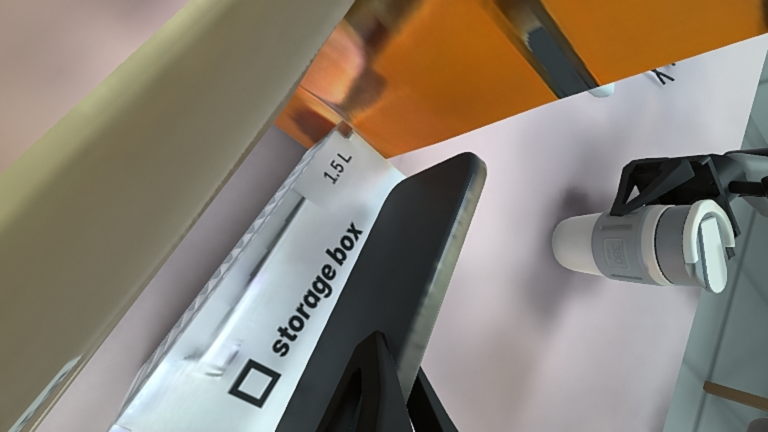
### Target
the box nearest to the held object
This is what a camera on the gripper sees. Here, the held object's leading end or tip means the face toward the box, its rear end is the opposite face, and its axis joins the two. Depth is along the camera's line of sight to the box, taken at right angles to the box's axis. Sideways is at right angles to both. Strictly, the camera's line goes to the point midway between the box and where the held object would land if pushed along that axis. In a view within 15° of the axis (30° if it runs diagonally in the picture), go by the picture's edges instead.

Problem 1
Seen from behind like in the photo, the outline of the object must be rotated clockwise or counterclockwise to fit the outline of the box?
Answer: clockwise

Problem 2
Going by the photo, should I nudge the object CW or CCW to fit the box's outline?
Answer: Nudge it 5° CW.

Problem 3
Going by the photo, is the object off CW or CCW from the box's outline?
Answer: It's off 5° CCW.

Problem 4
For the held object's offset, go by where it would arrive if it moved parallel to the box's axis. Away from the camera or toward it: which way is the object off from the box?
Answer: away

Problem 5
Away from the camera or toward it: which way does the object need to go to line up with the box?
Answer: toward

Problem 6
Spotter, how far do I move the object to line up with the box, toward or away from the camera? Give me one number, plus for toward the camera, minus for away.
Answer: +8 mm

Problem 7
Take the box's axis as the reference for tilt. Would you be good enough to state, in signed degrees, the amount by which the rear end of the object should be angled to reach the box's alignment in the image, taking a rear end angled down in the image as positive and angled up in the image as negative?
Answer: +7°

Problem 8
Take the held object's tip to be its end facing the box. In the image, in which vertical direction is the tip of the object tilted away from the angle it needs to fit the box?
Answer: Down

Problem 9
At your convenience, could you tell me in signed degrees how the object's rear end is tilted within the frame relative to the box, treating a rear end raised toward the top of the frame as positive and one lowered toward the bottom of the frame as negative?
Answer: +7°
